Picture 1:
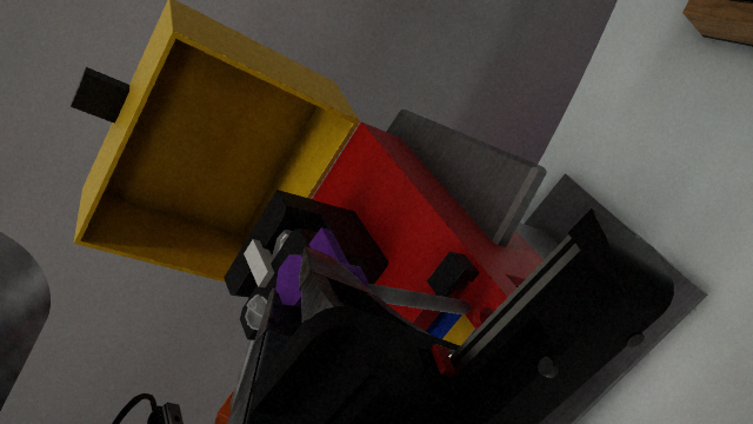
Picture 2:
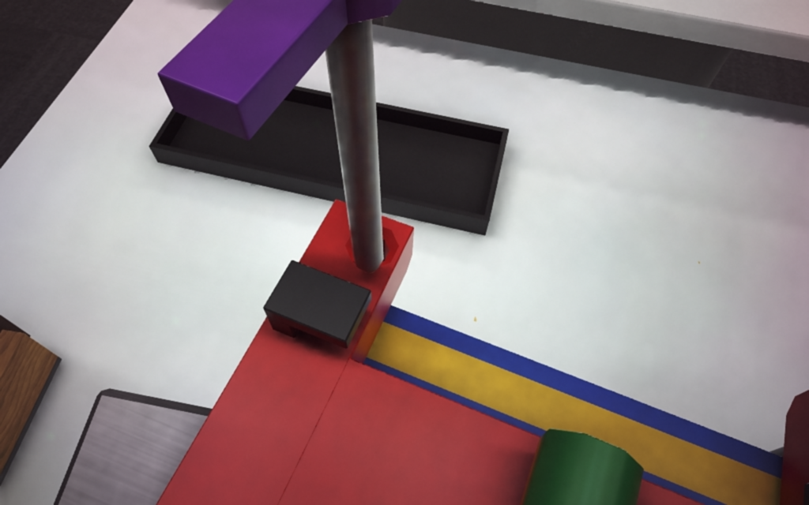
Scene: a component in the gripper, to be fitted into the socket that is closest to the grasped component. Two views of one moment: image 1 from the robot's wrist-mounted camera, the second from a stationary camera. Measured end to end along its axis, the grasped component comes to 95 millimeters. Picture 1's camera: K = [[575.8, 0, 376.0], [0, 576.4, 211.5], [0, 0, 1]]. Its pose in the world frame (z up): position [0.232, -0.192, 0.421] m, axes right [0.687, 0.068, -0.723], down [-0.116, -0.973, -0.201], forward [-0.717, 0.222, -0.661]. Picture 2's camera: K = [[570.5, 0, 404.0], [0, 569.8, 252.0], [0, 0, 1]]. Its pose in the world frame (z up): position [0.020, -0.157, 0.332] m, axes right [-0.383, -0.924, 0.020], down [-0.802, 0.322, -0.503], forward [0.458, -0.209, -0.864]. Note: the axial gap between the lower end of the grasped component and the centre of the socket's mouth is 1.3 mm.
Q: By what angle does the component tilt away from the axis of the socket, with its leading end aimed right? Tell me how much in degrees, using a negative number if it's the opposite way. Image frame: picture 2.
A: 1
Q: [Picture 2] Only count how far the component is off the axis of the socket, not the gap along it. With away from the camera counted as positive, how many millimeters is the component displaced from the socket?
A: -6.9 mm
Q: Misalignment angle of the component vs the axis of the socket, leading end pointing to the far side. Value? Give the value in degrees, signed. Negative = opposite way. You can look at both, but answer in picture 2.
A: -1
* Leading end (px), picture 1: [470, 308]
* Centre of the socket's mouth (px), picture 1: [484, 316]
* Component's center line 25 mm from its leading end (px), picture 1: [432, 302]
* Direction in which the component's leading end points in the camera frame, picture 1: [0.71, 0.21, 0.68]
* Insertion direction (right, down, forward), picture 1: [0.72, 0.20, 0.66]
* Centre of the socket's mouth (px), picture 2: [372, 245]
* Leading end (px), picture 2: [369, 269]
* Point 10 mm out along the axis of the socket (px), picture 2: [370, 221]
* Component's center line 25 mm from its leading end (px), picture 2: [363, 202]
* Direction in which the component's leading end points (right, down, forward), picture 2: [-0.01, 0.52, 0.85]
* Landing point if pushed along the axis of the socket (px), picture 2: [369, 272]
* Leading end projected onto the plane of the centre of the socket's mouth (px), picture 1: [472, 308]
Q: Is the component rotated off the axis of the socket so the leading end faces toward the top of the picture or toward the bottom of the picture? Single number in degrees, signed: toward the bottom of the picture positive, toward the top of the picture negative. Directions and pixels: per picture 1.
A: 0
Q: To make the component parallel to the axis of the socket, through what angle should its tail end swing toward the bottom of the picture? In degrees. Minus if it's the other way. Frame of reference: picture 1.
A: 0
